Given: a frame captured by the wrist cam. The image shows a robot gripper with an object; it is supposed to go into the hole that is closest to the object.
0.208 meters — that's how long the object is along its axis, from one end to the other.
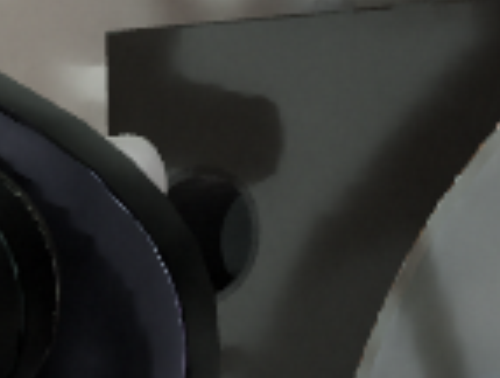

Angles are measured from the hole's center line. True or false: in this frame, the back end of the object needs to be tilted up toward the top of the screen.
True
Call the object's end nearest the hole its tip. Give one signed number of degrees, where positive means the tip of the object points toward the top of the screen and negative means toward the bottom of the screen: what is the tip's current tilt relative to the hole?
7
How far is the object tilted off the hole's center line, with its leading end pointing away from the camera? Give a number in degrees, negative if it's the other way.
-8
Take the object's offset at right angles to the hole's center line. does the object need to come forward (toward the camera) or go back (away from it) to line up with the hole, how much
back, 9 mm
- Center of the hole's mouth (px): [201, 236]
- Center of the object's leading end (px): [128, 186]
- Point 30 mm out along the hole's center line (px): [20, 226]
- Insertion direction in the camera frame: [0.47, 0.23, 0.85]
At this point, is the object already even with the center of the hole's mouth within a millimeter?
No
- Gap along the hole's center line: 29 mm
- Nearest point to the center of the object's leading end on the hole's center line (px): [26, 226]
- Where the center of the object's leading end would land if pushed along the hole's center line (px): [294, 201]
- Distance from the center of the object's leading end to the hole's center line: 10 mm
